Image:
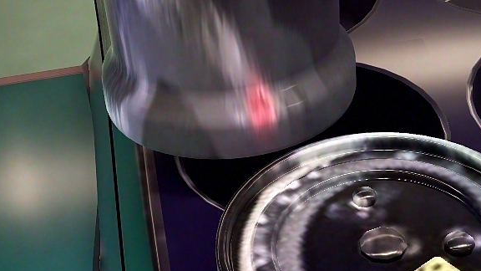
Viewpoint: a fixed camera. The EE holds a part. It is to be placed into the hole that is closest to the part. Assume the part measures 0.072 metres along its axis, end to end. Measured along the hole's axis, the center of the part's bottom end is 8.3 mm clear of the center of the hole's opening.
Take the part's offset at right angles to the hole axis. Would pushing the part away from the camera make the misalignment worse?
Yes

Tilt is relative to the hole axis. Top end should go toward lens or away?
toward

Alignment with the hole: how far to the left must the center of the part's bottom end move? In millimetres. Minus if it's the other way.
-21.5

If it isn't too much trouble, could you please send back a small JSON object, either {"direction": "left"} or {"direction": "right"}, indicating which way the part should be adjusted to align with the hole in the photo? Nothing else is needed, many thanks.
{"direction": "right"}
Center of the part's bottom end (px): [231, 92]
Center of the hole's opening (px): [310, 136]
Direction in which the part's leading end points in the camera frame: [0.07, 0.83, 0.55]
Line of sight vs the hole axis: 52°
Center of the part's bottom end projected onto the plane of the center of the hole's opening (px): [233, 115]
